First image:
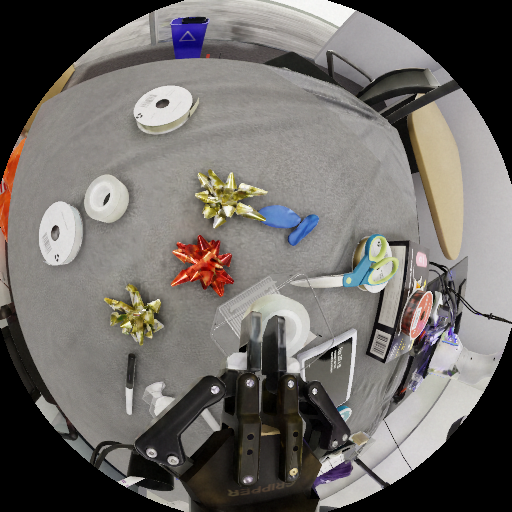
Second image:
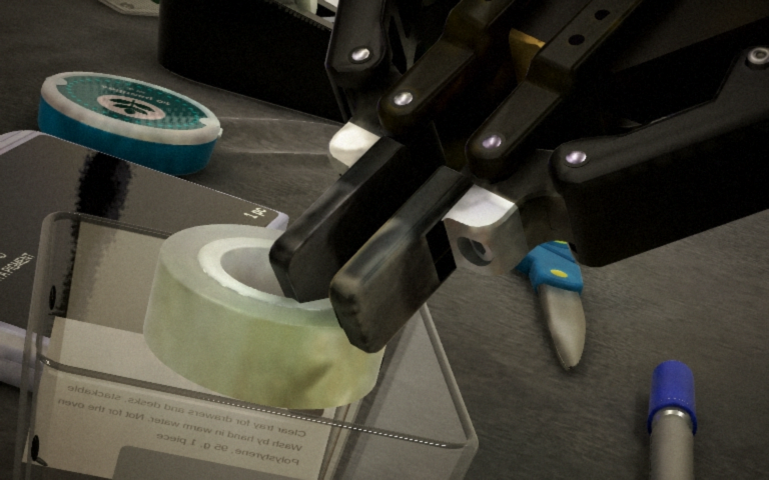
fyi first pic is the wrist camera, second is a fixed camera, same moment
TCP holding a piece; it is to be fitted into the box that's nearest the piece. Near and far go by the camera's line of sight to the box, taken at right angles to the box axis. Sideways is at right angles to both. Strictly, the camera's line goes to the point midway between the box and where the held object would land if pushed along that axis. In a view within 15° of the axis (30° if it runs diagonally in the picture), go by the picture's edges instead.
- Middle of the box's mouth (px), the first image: [283, 342]
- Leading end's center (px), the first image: [271, 324]
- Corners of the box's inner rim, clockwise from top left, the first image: [210, 333], [303, 272], [335, 343], [263, 394]
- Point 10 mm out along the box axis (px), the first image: [288, 347]
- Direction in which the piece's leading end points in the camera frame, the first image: [-0.29, 0.02, 0.96]
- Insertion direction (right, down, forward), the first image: [-0.28, -0.03, 0.96]
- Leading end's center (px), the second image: [260, 352]
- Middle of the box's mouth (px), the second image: [248, 318]
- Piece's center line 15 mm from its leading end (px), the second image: [275, 291]
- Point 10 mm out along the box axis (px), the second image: [259, 279]
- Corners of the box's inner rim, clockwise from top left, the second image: [54, 208], [414, 287], [475, 447], [35, 359]
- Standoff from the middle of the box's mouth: 3 mm
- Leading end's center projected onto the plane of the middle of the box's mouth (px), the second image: [257, 362]
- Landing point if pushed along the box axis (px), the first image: [270, 323]
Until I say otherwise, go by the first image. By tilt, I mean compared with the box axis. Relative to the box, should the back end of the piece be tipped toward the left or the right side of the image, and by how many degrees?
Toward the left side, 2 degrees
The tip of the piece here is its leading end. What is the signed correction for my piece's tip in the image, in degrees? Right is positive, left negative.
2°
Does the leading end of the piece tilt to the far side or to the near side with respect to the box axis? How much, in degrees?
Far side, 2°
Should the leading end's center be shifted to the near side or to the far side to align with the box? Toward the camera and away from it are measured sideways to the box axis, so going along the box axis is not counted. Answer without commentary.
Far side
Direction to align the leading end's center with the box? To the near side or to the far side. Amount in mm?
Far side, 25 mm
